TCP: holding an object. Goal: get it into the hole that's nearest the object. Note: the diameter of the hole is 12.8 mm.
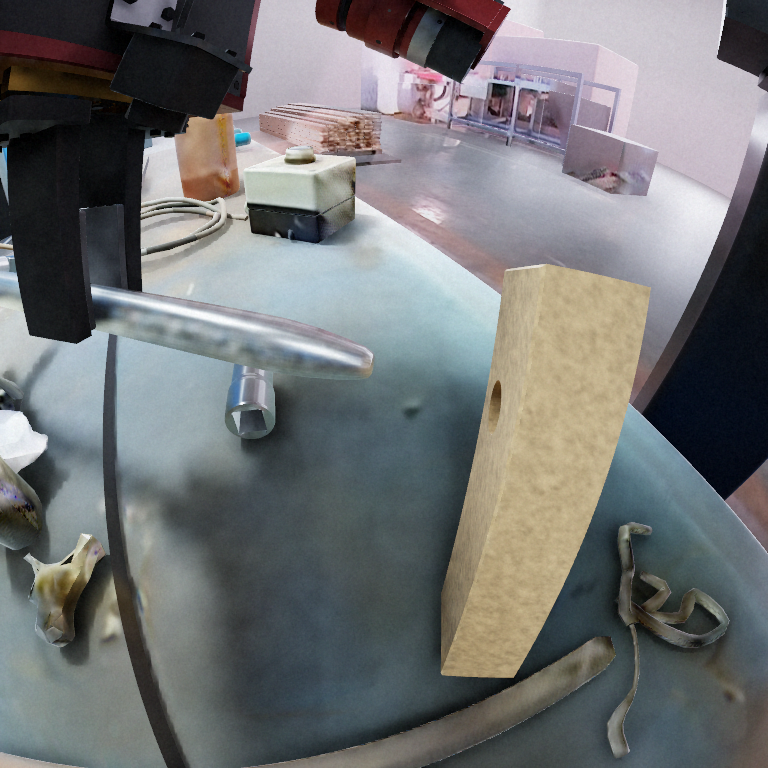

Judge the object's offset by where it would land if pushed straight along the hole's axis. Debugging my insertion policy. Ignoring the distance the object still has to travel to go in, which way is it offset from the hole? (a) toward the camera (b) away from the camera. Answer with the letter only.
b
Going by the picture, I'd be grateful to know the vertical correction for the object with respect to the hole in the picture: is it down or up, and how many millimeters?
Down, 6.2 mm
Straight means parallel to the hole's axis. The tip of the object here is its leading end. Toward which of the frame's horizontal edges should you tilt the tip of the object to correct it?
Toward the top edge
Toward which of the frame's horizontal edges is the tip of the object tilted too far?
Toward the bottom edge
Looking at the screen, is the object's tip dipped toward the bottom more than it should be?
Yes
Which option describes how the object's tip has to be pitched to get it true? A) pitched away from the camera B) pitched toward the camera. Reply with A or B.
B
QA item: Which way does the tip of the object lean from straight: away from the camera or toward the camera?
The tip leans 2° away from the camera.
